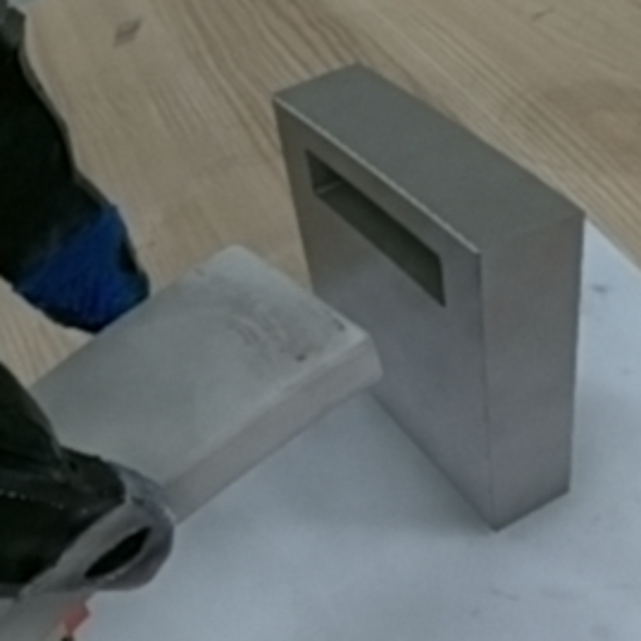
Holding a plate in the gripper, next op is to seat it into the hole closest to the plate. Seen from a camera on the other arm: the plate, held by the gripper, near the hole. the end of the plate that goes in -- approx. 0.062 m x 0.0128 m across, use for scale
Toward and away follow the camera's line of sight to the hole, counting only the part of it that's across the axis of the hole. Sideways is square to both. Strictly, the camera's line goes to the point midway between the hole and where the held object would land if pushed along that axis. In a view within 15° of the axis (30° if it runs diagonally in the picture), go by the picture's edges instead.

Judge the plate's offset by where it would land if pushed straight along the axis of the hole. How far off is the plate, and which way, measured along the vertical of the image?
11.4 mm toward the bottom
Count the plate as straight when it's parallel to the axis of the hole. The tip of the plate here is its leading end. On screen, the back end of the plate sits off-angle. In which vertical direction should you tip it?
Up
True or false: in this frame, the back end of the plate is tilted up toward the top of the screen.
False
